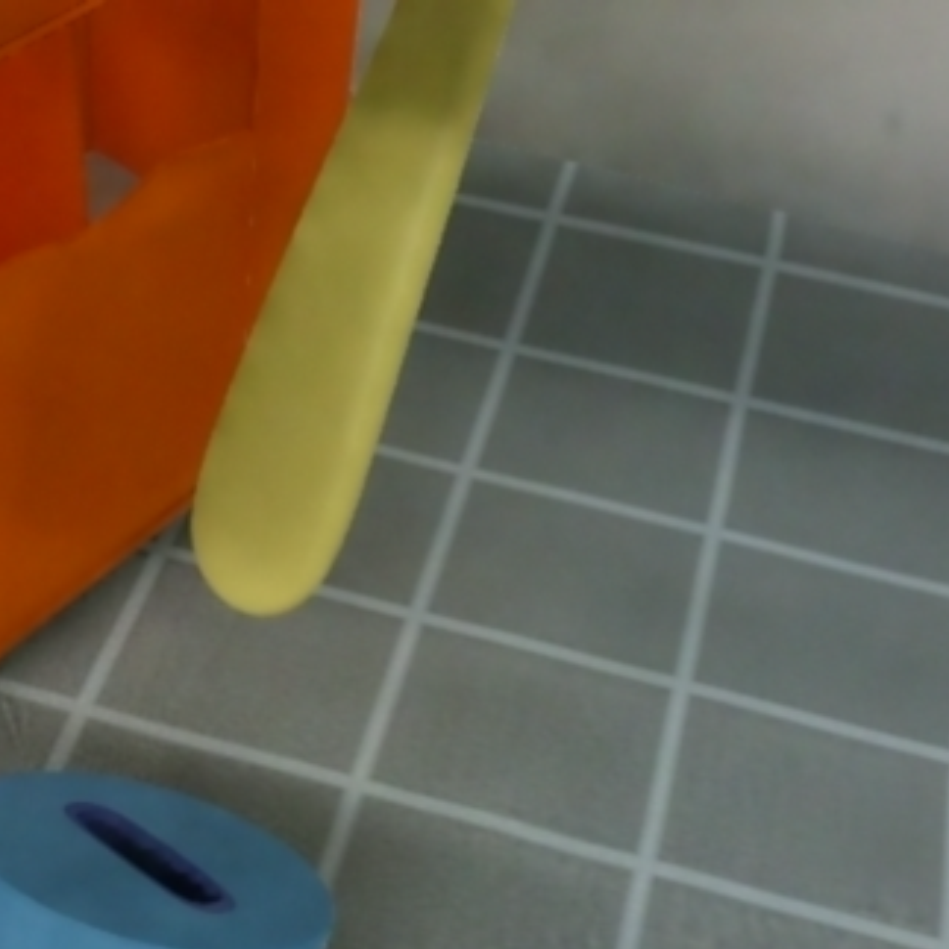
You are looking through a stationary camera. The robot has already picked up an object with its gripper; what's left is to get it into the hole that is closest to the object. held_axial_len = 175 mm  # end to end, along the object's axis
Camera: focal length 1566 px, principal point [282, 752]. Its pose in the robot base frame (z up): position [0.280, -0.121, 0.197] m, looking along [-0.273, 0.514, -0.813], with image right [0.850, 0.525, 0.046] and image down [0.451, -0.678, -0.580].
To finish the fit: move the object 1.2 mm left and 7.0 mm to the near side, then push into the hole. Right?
Not yet. Tilt the object's tail end 3° left, pivoting on its leading end. Then make that move, and slide it straight in.
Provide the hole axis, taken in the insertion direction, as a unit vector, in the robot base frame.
[0.07, -0.61, -0.79]
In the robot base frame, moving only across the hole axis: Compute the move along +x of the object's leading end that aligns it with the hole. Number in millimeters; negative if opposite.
+1.5
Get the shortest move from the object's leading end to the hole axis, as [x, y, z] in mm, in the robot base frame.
[1.5, -5.4, 4.3]
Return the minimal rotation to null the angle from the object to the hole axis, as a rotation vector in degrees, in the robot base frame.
[0, -2, 2]
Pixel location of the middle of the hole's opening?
[148, 854]
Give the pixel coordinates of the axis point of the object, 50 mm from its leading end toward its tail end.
[389, 177]
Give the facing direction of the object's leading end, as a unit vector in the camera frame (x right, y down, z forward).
[-0.34, 0.88, 0.33]
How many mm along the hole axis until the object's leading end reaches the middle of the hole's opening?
30.2 mm
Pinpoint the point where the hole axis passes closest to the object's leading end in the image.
[220, 617]
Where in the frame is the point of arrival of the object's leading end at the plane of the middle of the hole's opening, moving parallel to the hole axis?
[165, 836]
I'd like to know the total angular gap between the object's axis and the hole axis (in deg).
3°
